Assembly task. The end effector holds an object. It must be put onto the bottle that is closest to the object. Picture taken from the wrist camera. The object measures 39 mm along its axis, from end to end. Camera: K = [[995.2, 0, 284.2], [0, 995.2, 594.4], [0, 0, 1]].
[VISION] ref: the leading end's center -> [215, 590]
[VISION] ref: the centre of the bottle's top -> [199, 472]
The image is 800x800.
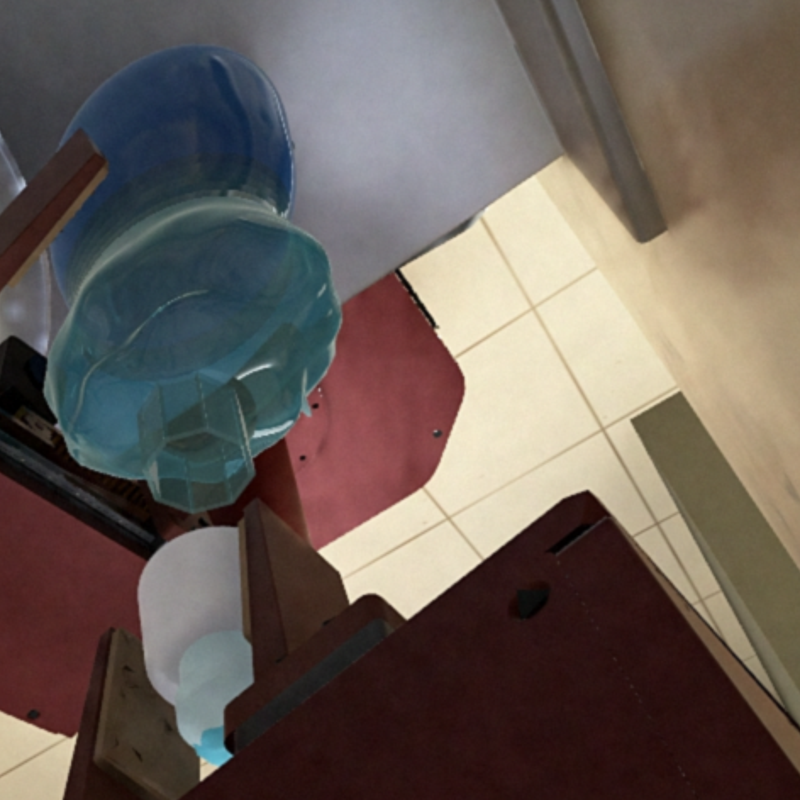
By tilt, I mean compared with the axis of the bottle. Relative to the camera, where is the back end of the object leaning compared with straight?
Toward the camera

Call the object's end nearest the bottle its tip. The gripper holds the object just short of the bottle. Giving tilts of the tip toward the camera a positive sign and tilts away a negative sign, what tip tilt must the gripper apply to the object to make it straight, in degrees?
+9.0°

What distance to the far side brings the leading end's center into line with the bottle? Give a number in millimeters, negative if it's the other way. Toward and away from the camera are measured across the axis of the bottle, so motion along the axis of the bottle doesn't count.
+0.4

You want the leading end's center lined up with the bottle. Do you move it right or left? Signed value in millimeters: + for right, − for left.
+0.4

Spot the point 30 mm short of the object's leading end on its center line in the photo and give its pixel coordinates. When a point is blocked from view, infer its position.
[235, 694]

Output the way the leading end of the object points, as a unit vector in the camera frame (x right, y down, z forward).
[-0.17, -0.62, 0.77]

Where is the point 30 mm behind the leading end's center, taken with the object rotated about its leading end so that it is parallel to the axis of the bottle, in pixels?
[234, 711]

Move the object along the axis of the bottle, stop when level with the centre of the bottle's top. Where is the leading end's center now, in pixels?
[197, 470]
